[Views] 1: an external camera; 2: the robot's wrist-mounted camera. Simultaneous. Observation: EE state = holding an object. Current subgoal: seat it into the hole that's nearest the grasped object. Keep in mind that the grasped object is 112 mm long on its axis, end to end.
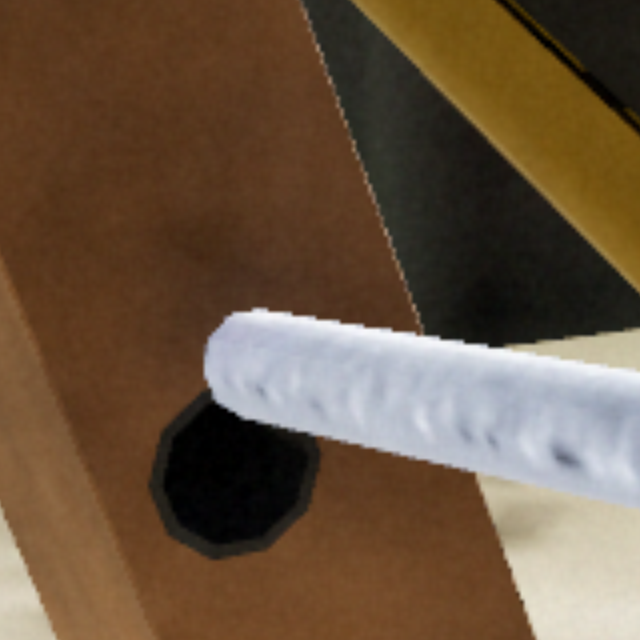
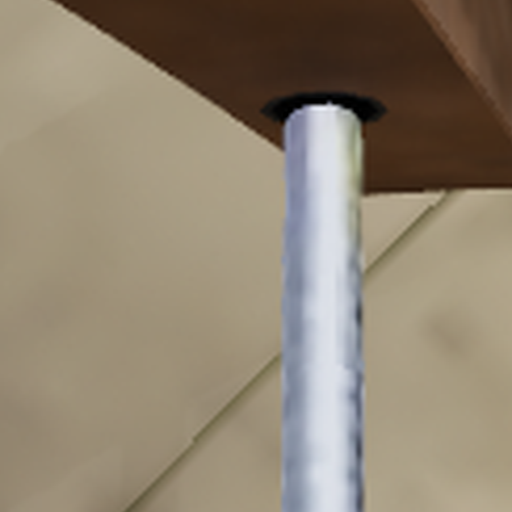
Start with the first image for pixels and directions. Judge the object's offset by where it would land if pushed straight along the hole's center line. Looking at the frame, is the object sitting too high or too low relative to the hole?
Too high
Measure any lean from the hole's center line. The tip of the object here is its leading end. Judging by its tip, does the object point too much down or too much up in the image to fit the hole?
down
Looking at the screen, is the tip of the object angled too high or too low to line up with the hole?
Too low
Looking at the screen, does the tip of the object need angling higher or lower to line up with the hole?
Higher
